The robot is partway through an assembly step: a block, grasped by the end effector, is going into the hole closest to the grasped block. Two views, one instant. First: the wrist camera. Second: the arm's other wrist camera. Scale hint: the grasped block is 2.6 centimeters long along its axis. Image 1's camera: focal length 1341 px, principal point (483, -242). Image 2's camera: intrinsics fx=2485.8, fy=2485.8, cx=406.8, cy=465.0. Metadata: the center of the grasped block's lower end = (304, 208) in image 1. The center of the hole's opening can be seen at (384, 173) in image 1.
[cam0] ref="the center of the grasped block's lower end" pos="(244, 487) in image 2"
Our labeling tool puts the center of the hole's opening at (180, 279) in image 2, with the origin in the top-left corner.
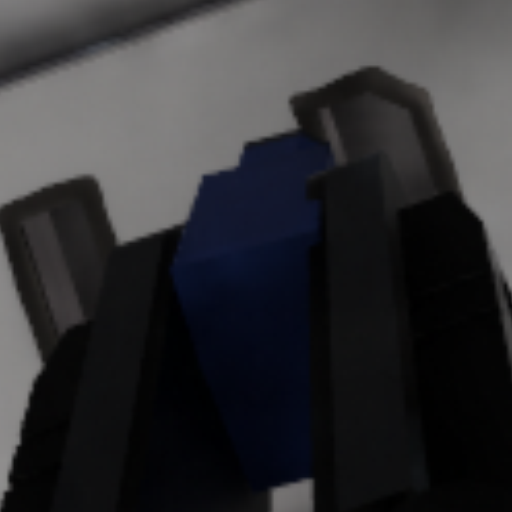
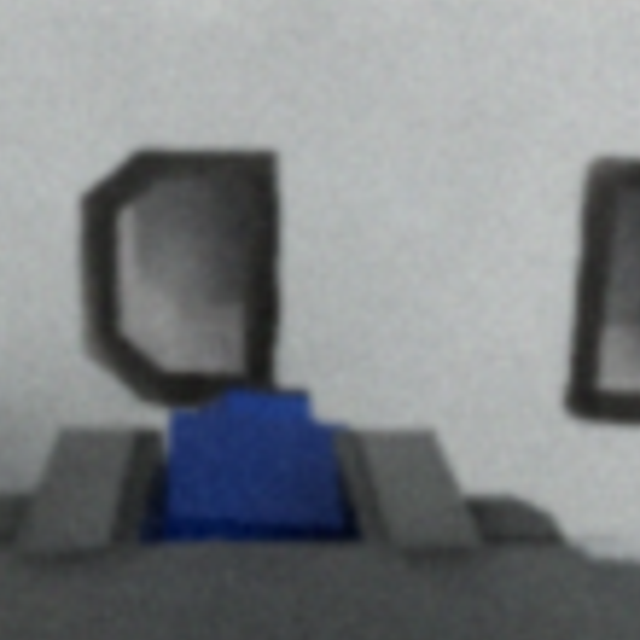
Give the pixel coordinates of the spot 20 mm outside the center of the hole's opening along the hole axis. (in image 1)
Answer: (380, 224)
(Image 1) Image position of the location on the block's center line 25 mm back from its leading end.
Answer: (279, 356)
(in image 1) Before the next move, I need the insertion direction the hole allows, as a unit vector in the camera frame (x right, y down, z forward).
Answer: [-0.06, 0.05, 1.00]
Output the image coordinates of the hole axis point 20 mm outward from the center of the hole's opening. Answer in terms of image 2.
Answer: (155, 427)
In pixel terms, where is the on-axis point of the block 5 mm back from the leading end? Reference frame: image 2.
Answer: (244, 518)
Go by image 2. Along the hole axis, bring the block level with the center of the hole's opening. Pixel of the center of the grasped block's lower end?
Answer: (262, 330)
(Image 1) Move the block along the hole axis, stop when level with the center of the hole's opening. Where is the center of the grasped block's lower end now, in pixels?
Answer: (318, 157)
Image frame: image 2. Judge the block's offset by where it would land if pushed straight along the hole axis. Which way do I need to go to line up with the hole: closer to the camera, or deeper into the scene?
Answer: Closer to the camera.
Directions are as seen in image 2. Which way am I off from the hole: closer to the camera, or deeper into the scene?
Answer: Deeper into the scene.
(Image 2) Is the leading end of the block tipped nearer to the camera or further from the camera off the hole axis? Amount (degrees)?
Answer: further, 11°
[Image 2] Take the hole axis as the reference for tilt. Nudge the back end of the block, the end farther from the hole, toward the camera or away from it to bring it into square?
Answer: Away from it
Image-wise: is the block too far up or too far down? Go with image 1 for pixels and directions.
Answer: Too far up
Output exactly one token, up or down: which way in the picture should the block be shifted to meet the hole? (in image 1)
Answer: down
